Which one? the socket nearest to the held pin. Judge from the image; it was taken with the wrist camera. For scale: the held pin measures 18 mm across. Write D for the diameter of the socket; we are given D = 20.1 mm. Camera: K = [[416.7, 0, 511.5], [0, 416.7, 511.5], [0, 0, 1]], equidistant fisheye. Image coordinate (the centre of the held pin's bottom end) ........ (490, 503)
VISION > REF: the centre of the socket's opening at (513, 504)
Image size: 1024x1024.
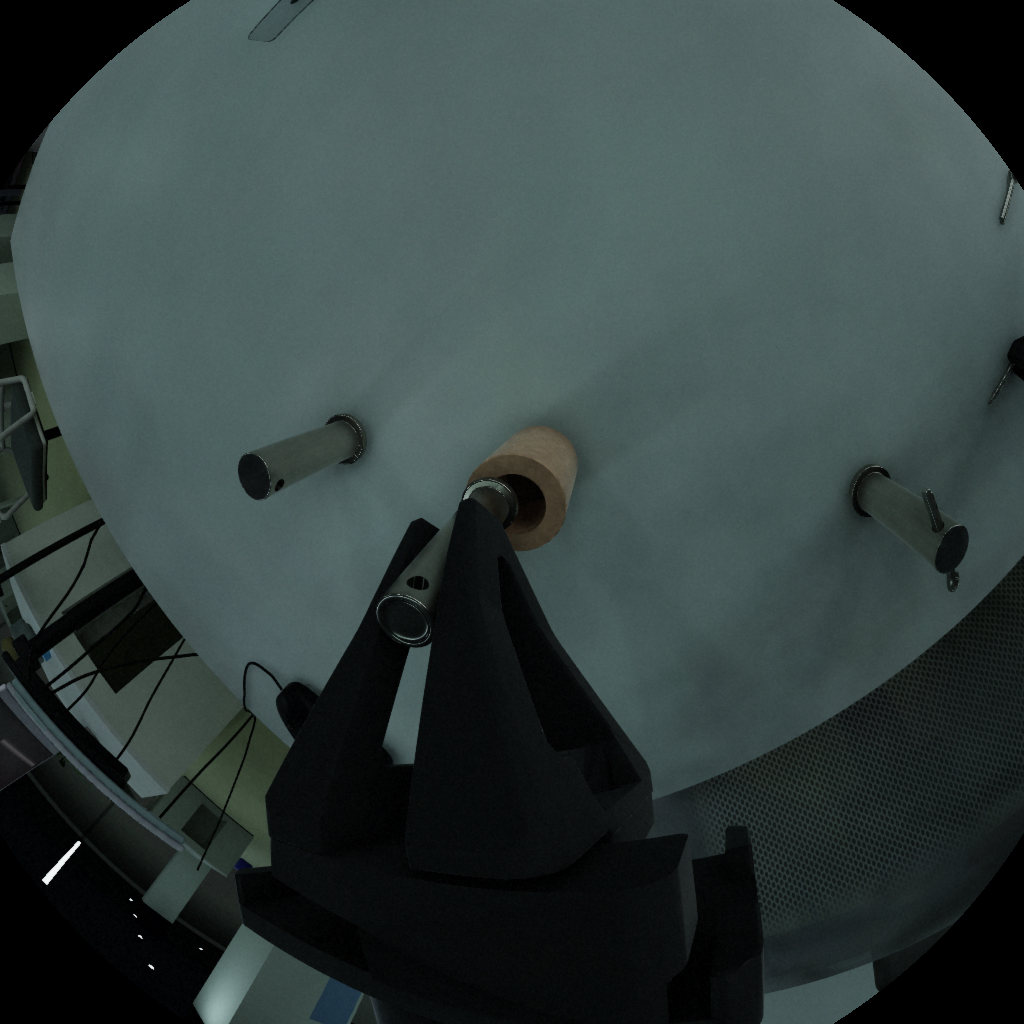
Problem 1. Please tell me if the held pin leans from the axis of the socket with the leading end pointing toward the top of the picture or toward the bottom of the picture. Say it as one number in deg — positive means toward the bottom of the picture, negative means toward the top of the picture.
-1
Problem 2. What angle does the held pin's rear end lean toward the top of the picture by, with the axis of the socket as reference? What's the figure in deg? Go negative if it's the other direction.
-1
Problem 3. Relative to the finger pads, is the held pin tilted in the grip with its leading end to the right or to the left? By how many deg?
0°
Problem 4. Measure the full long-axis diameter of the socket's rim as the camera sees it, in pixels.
65 px
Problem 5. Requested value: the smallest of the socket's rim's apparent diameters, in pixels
59 px
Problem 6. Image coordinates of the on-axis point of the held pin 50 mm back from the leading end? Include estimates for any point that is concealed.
(429, 587)
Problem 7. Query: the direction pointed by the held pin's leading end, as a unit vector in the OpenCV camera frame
[0.21, -0.37, 0.90]
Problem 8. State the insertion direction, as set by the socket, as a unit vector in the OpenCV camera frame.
[0.22, -0.36, 0.91]
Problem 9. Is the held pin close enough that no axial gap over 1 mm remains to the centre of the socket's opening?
Yes
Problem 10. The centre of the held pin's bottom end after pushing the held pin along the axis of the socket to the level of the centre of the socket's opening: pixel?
(491, 503)
